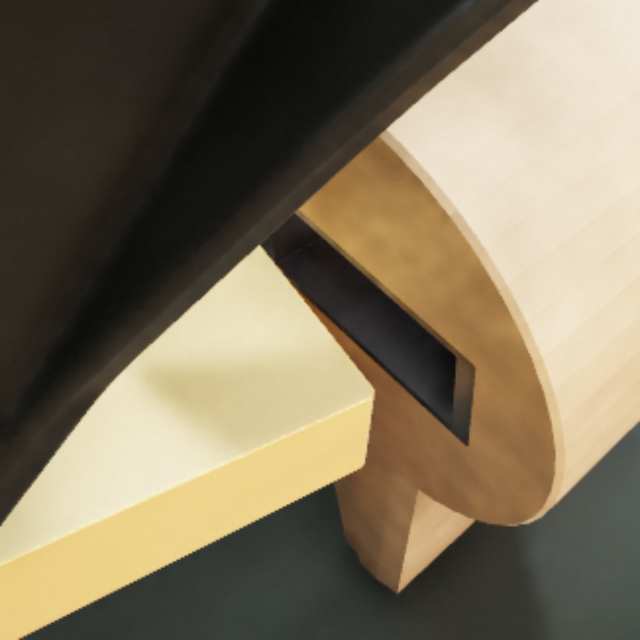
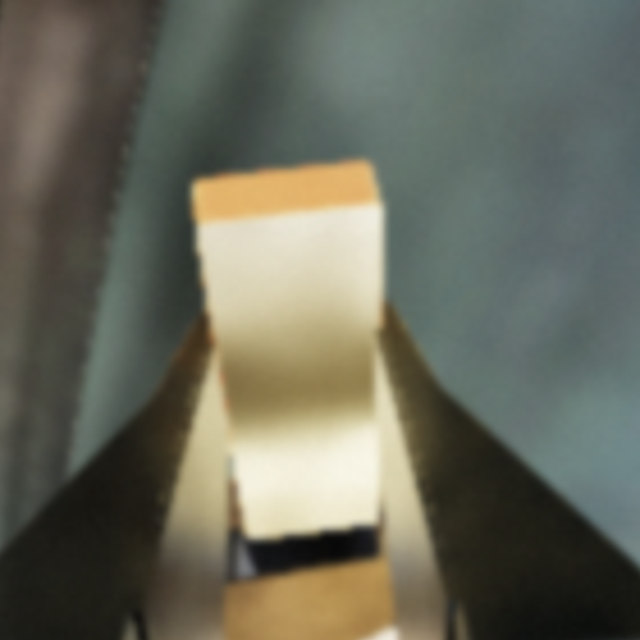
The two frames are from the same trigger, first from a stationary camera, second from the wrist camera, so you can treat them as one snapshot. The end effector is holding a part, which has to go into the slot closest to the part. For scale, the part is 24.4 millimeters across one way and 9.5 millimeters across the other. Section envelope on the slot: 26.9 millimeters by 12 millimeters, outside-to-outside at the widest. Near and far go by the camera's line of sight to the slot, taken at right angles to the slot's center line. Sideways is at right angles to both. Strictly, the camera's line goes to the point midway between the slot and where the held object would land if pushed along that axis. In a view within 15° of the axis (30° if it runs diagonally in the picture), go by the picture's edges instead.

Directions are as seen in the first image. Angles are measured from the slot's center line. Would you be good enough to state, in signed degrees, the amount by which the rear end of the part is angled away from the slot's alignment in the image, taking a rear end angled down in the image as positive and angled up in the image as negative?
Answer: -14°
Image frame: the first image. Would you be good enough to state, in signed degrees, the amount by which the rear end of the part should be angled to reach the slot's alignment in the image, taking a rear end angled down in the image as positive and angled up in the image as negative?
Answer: +14°
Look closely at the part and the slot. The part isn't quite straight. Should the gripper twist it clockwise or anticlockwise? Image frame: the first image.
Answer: clockwise
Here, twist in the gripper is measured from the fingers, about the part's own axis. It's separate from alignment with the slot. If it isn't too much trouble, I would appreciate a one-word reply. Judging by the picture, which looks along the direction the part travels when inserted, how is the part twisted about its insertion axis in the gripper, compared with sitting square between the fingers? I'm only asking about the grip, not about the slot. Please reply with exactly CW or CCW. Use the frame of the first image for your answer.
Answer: CCW
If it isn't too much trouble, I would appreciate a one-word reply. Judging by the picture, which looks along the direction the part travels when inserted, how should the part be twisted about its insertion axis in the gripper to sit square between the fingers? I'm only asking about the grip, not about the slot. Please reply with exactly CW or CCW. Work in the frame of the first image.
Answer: CW
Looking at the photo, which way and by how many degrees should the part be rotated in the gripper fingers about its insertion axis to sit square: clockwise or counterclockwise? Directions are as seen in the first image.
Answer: clockwise, 6°
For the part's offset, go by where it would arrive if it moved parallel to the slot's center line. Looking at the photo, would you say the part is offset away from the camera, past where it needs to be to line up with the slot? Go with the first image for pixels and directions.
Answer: Yes
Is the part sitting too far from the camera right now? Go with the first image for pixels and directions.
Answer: Yes
